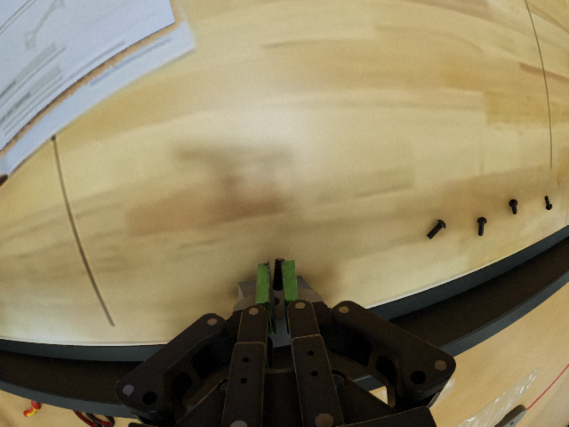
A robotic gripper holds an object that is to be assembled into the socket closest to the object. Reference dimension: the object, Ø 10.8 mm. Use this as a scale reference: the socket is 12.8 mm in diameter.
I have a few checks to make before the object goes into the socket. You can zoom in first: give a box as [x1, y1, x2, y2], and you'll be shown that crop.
[210, 240, 310, 340]
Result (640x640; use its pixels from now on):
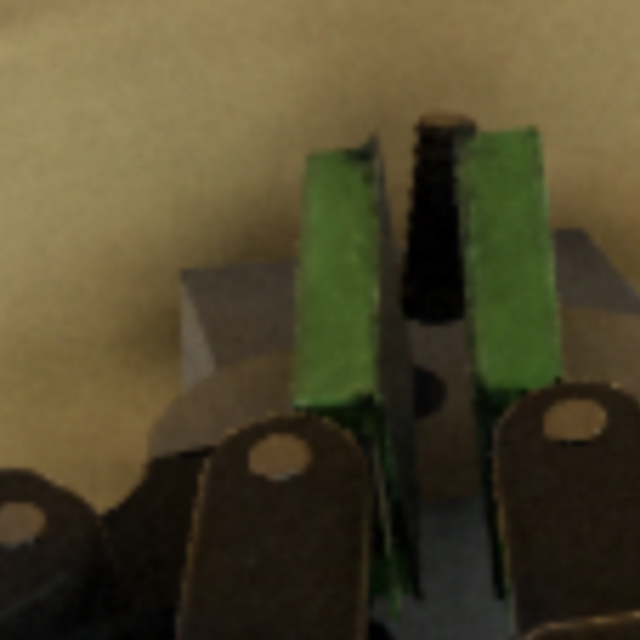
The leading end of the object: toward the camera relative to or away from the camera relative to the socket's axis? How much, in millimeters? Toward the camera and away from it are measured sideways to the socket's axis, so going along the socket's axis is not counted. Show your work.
Leading end at (430, 314), socket at (385, 391)
Gap along the axis ≈ 13.6 mm
Pushed straight in, it lands at (425, 432)
Its miss has a component of 40.2 px toward the camera
Scale that way ≈ 5.39 px/mm
Offset = 40.2 / 5.39 = 7.5 mm
So: Toward, 7.5 mm
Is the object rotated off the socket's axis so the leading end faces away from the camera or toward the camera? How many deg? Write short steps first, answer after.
If it were straight, the object would be seen about 60° from end-on
It's seen about 67° from end-on
Its back end leans 67 - 60 = 7° away from the camera, so its leading end points toward the camera
So: Toward, 7°
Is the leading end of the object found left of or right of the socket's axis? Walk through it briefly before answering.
Leading end at (430, 314), socket at (385, 391)
Gap along the axis ≈ 13.6 mm
Pushed straight in, it lands at (425, 432)
Its miss has a component of 41.6 px right
Scale that way ≈ 9.95 px/mm
Offset = 41.6 / 9.95 = 4.2 mm
So: Right
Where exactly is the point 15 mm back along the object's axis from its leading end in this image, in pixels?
(442, 165)
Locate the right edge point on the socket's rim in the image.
(448, 393)
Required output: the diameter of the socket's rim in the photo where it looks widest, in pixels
122 px
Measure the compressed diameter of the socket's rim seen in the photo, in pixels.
66 px
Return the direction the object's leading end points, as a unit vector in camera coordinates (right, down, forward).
[-0.08, 0.99, 0.11]
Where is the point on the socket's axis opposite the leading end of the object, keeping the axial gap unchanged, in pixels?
(388, 275)
